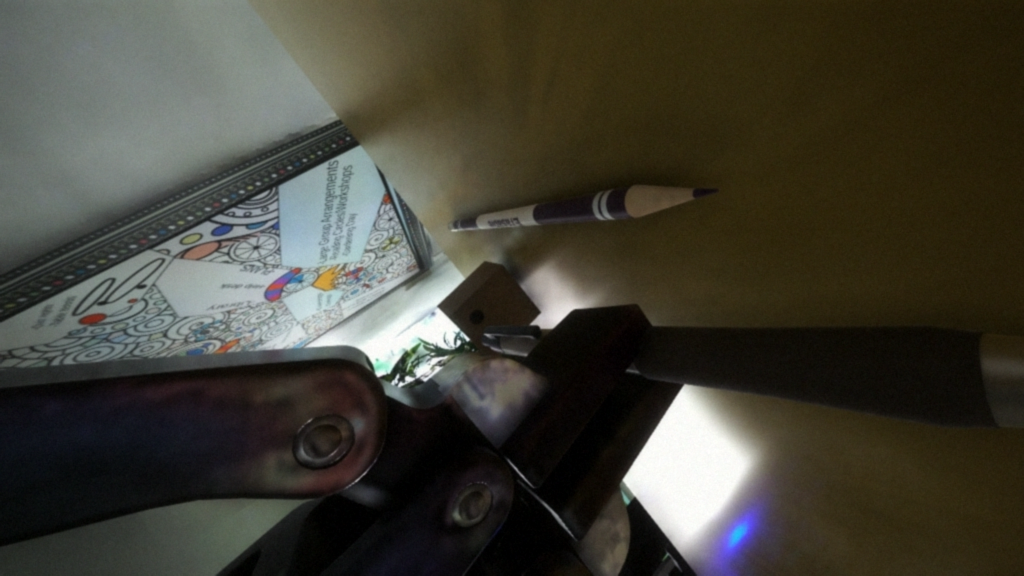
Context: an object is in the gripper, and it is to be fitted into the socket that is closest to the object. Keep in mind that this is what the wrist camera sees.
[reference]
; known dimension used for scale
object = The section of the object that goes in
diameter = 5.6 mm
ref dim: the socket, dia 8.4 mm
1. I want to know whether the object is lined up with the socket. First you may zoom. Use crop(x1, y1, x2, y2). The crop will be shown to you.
crop(430, 300, 530, 400)
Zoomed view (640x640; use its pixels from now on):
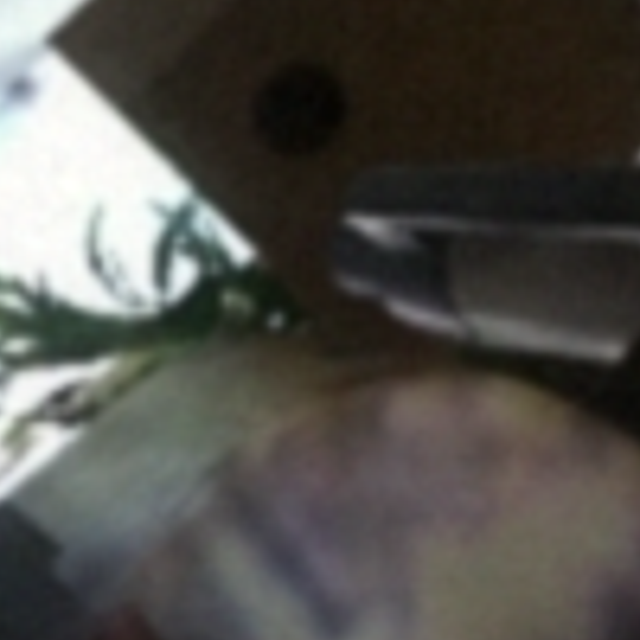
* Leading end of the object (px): (361, 252)
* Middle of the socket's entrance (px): (300, 110)
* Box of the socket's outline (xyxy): [253, 62, 346, 157]
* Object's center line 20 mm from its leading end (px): (489, 261)
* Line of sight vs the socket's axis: 23°
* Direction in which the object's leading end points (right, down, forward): [-0.46, 0.12, 0.88]
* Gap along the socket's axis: 33.7 mm
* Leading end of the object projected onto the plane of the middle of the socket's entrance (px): (224, 133)
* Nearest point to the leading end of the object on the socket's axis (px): (450, 221)
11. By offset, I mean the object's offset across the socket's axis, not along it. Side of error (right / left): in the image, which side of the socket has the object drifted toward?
Left
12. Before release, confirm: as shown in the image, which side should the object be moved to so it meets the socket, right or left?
Right
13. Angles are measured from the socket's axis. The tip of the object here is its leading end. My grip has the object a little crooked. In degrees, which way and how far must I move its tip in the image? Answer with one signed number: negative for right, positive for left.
-4°
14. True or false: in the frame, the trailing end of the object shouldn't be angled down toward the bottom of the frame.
False
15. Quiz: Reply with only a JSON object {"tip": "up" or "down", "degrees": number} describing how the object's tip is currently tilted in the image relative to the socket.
{"tip": "down", "degrees": 15}
